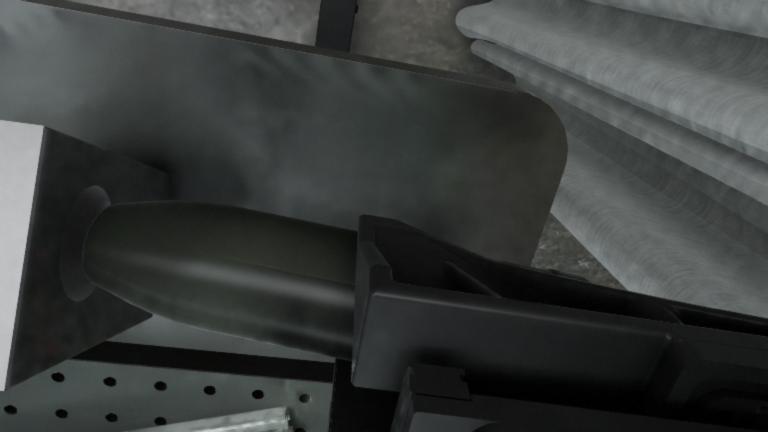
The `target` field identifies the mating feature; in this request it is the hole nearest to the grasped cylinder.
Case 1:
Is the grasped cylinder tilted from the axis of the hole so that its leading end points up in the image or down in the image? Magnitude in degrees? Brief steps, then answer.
Leading end at (103, 242)
50 mm back along its center line: (262, 275)
If it were straight, that would be at (267, 261)
The difference has a component of 14.8 px down in the image
At about 3.21 px/mm, that's 14.8 / 3.21 = 4.6 mm
Its rear end leans asin(4.6 / 50) = 5° that way, so its leading end points up in the image
Answer: 5° up
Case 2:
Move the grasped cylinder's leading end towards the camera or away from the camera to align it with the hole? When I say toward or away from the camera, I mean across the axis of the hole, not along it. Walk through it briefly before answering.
Leading end at (103, 242), hole at (89, 243)
Gap along the axis ≈ 5.8 mm
Pushed straight in, it lands at (83, 240)
Its miss has a component of 6.0 px towards the camera
Scale that way ≈ 1.4 px/mm
Offset = 6.0 / 1.4 = 4.3 mm
Answer: Away
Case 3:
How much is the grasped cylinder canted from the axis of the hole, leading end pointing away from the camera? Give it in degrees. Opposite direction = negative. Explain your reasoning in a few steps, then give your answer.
If it were straight, the grasped cylinder would be seen about 69° from end-on
It's seen about 64° from end-on
Its rear end leans 69 - 64 = 5° towards the camera, so its leading end points away from the camera
Answer: +5
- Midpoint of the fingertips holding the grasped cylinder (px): (368, 274)
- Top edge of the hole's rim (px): (98, 186)
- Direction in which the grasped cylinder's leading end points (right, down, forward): [-0.98, -0.20, -0.01]
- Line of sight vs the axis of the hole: 68°
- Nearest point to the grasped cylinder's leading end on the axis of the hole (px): (108, 245)
